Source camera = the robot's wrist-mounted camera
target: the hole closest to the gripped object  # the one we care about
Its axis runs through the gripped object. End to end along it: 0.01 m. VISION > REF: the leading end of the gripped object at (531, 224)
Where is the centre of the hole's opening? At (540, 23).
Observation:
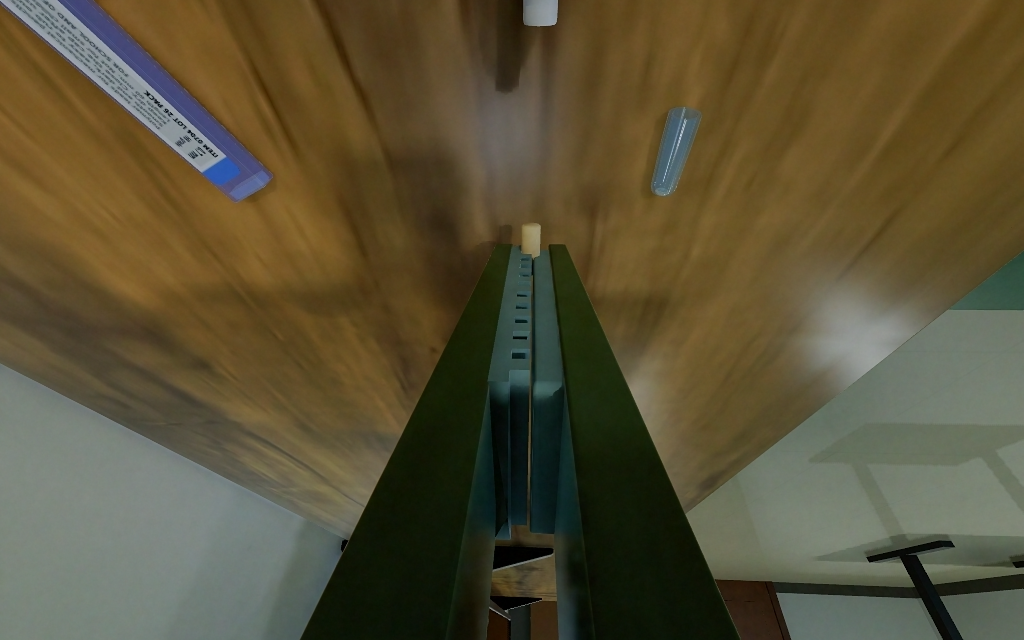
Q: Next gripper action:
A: Tilt the gripped object's rear end 18 degrees further from the camera, pivoting on its leading end. Shift the gripped object 0.8 mm to the right and 0.8 mm nearer to the camera. Then guide it straight in.
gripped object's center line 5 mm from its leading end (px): (530, 250)
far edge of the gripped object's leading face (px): (531, 222)
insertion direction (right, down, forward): [-0.02, -0.71, -0.71]
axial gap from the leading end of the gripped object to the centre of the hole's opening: 29.7 mm
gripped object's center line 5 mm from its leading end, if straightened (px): (530, 247)
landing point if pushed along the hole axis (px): (533, 22)
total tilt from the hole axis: 18 degrees
